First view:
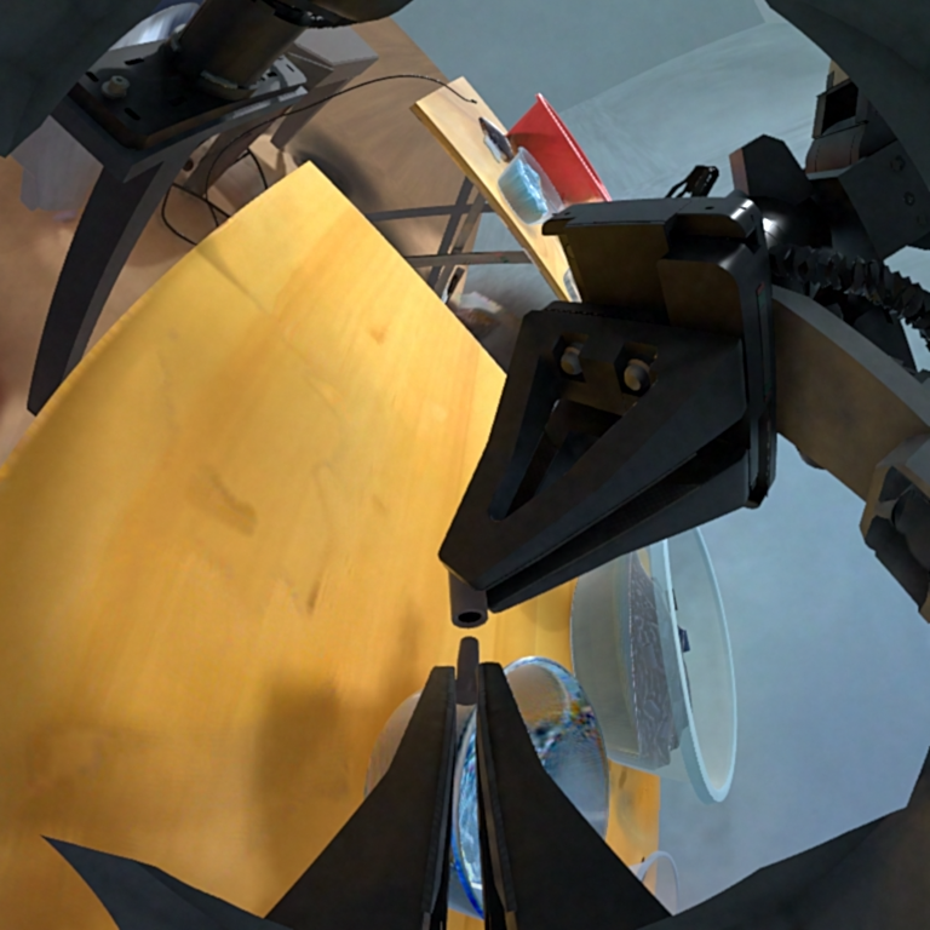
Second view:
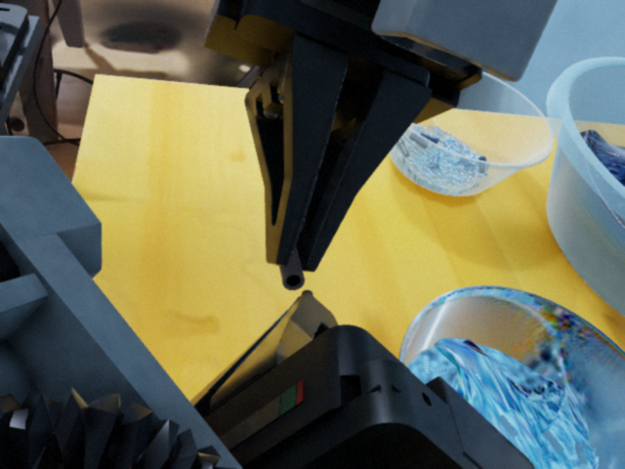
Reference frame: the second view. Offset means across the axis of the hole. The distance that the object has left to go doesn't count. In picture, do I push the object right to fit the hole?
No
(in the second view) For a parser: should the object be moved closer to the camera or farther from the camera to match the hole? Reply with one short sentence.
It should be moved closer to the camera.
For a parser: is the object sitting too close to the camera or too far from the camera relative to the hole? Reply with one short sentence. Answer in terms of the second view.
It is too far from the camera.
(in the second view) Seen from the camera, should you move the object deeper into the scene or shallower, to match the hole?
Shallower
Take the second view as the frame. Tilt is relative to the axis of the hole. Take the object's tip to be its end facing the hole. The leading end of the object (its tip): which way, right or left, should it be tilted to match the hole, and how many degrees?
Left, 10°
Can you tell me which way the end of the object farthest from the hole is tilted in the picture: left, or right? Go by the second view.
Left
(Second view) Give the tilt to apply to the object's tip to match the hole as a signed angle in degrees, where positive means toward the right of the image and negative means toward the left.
-10°
